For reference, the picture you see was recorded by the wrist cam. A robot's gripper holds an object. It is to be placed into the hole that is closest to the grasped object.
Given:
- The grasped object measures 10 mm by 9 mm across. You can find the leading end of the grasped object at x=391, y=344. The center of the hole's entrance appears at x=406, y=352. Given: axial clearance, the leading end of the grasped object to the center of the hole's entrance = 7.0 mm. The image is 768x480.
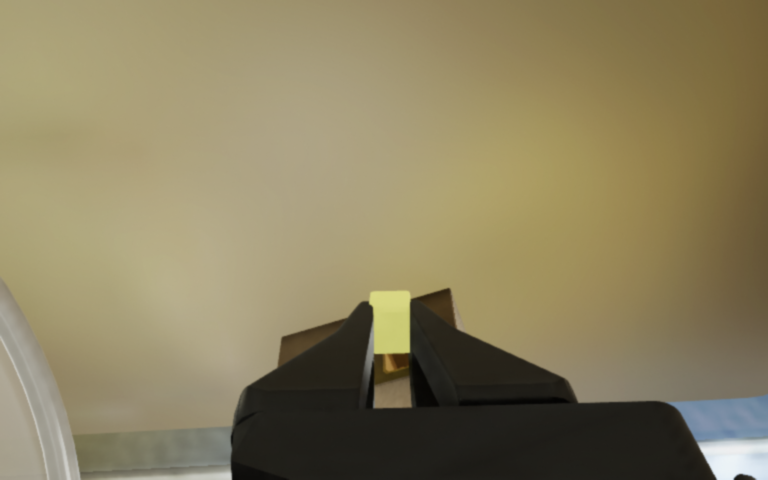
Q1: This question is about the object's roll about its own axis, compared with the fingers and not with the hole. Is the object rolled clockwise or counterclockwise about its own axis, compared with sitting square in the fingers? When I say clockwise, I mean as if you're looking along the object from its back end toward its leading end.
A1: Clockwise
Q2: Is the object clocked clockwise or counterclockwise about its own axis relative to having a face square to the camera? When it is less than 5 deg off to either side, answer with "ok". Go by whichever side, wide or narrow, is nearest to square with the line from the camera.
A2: ok
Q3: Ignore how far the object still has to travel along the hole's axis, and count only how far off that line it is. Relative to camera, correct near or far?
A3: Far
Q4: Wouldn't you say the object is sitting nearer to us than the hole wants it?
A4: Yes
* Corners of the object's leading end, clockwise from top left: x=373, y=334, x=411, y=333, x=411, y=355, x=371, y=356
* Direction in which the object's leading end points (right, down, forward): [0.05, 0.87, 0.49]
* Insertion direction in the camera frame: [0.33, 0.81, 0.49]
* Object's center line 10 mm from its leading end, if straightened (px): x=379, y=314
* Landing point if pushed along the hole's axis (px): x=400, y=365
